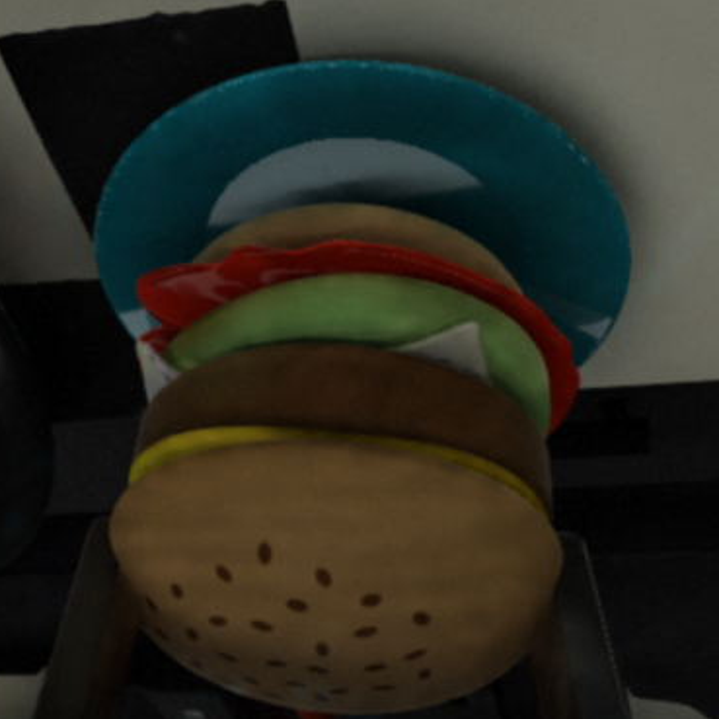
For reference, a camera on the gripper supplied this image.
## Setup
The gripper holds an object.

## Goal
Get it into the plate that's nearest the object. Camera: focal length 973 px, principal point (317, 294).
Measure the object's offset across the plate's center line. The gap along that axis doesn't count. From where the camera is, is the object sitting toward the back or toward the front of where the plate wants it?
back
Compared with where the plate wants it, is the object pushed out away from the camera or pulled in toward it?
Pushed out
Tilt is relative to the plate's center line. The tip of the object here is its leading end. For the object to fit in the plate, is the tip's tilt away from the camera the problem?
No
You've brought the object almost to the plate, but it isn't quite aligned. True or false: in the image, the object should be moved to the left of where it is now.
False
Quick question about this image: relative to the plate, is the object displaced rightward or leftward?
It's displaced leftward.
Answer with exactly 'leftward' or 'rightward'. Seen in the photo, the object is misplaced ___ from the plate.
leftward
